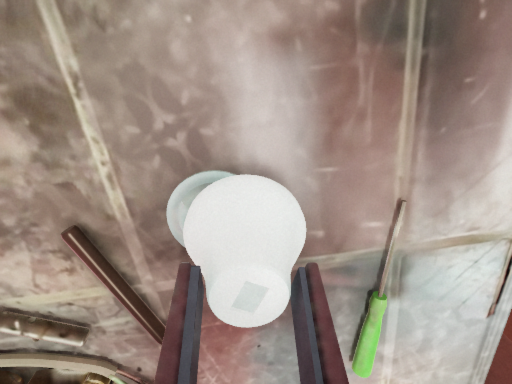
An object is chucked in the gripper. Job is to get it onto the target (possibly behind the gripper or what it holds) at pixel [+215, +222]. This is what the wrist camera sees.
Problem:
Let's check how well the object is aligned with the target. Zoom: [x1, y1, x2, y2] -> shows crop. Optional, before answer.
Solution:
[140, 80, 350, 290]
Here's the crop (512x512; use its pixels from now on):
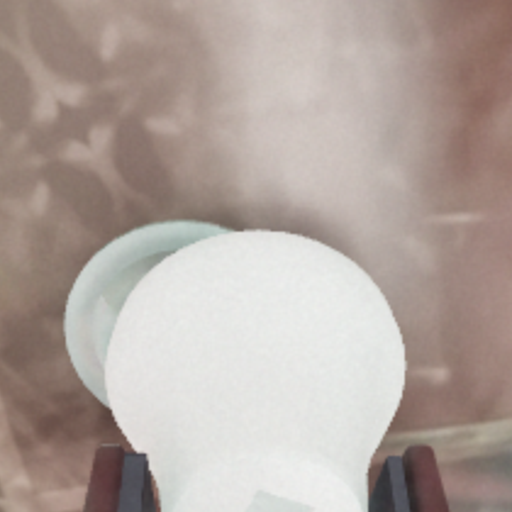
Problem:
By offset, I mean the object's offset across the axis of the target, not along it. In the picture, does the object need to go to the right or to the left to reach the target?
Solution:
It needs to go to the left.
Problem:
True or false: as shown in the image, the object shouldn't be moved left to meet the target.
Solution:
False
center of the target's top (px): x=184, y=347
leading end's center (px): x=256, y=359
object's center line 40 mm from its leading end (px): x=264, y=499
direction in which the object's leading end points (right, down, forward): [-0.07, -0.42, 0.91]
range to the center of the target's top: 14.5 cm
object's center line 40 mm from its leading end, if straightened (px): x=262, y=494
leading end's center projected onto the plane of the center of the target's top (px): x=255, y=352
